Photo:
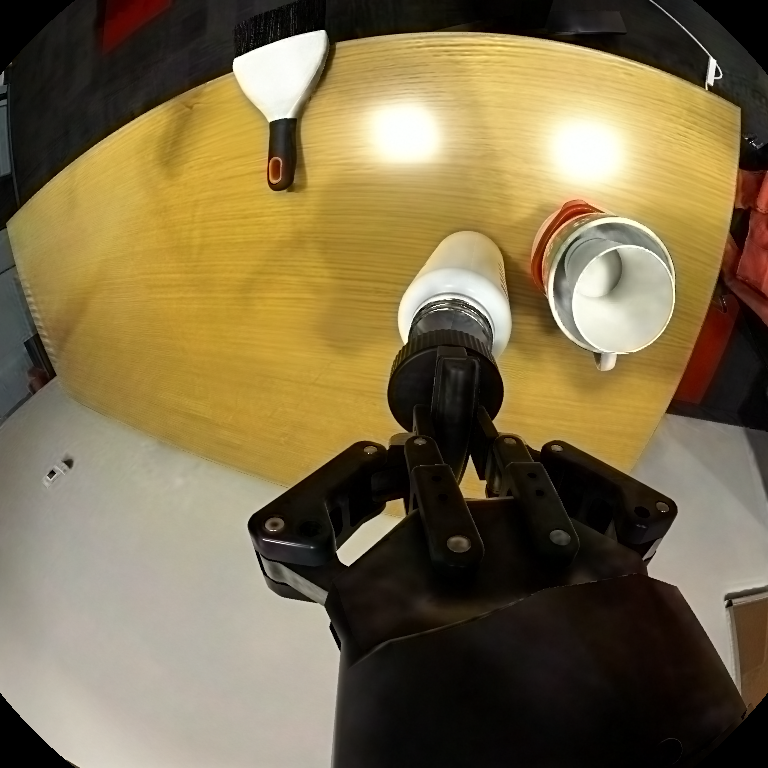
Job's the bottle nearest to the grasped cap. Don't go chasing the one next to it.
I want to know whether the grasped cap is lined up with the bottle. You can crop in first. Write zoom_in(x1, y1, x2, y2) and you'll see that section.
zoom_in(330, 250, 590, 510)
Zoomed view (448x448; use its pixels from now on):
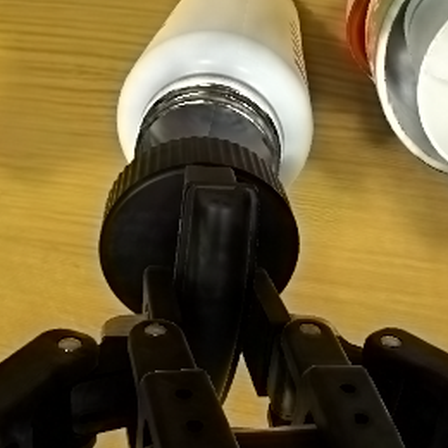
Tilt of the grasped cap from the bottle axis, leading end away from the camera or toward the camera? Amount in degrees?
4 degrees away
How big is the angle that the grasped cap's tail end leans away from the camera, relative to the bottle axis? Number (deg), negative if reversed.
-4
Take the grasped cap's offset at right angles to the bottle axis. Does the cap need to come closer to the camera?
Yes.
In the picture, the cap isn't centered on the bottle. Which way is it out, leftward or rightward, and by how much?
Rightward, 2.5 mm
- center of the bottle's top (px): (204,167)
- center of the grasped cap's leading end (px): (196,221)
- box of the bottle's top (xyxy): [133, 99, 276, 228]
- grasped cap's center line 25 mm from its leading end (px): (200,260)
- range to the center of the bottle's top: 23.5 cm
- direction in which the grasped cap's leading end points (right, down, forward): [0.10, -0.54, 0.84]
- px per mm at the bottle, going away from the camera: 2.2
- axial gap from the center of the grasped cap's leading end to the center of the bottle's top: 28.7 mm
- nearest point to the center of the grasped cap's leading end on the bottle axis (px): (194,204)
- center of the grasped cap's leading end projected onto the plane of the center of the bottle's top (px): (206,182)
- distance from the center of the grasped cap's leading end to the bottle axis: 6.9 mm
